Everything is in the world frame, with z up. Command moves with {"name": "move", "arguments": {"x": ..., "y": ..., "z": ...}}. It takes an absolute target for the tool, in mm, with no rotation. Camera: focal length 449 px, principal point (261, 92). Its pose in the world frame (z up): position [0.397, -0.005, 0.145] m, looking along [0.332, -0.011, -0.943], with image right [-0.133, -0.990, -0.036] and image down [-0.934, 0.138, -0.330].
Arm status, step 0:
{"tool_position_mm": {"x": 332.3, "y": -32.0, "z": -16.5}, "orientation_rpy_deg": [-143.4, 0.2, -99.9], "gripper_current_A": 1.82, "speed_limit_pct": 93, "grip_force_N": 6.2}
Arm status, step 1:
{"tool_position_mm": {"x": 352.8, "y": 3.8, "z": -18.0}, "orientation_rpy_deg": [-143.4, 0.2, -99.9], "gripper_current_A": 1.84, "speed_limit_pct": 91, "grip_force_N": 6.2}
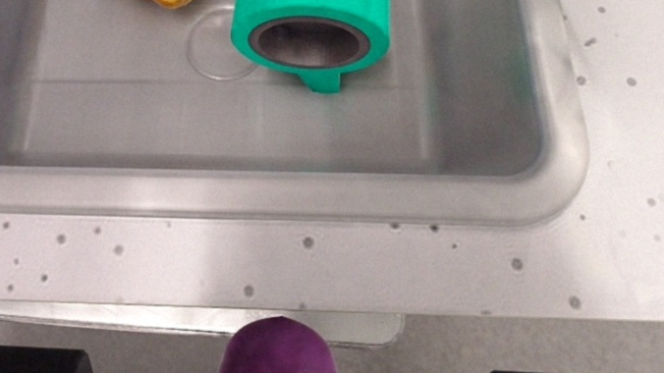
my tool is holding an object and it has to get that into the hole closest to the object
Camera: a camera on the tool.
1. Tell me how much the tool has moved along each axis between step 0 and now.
{"x": 20.5, "y": 35.8, "z": -1.5}
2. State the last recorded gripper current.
1.84 A
